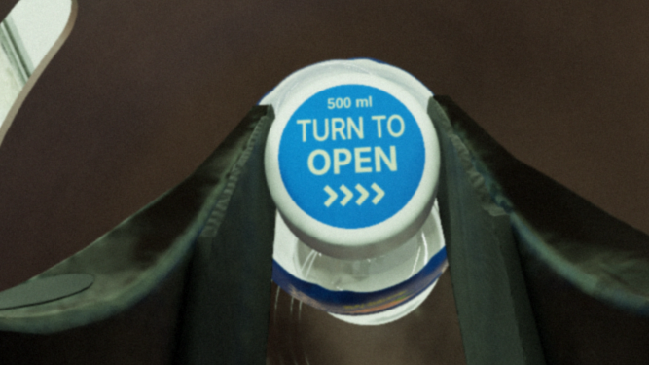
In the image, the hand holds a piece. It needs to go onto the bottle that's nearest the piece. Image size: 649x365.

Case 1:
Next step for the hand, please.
Shift the piece 3.6 mm left and 10.8 mm up in the image. Then slide it straight on.
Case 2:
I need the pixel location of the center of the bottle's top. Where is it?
(336, 119)
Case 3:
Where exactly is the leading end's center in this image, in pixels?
(354, 173)
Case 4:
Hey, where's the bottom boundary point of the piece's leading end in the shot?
(354, 260)
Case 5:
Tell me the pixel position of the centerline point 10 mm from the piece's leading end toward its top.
(352, 160)
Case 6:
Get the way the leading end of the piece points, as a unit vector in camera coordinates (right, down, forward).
[0.04, 0.42, 0.91]
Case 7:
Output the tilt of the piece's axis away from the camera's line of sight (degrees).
13°
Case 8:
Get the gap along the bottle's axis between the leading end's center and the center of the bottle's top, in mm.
1.3 mm
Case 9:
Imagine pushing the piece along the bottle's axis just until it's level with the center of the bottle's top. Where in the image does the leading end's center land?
(355, 175)
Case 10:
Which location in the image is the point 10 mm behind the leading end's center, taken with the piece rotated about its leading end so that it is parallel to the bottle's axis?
(351, 161)
